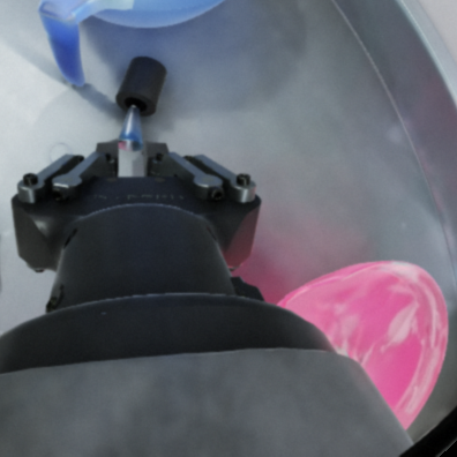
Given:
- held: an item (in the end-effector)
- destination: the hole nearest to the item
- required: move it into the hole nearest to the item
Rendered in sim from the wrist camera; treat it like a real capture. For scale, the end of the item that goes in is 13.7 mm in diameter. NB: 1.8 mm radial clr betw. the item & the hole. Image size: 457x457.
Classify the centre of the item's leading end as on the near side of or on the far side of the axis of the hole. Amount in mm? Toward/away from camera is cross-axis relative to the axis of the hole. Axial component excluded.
0.1 mm to the far side
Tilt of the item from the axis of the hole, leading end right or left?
Left
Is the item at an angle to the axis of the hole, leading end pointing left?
Yes
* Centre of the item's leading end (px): x=134, y=106
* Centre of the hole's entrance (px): x=135, y=104
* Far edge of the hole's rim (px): x=133, y=110
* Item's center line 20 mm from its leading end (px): x=131, y=131
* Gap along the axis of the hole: 1.7 mm
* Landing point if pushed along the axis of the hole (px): x=135, y=104
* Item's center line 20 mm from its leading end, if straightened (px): x=125, y=130
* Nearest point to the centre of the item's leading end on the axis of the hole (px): x=134, y=106
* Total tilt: 12°
